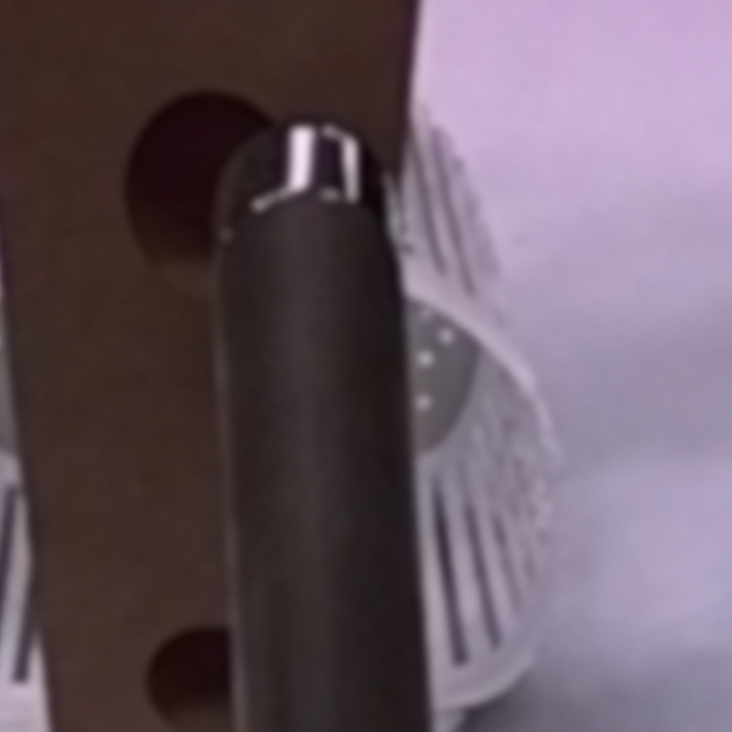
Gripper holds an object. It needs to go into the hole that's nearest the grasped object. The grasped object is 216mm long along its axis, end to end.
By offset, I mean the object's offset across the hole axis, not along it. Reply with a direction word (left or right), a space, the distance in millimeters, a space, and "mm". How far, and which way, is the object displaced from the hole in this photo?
right 9.4 mm

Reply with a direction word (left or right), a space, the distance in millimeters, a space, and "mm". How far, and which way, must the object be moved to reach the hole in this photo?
left 9.4 mm

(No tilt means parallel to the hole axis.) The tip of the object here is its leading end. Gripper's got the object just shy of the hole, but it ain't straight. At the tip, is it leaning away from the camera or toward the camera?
Toward

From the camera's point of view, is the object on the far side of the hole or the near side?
The near side
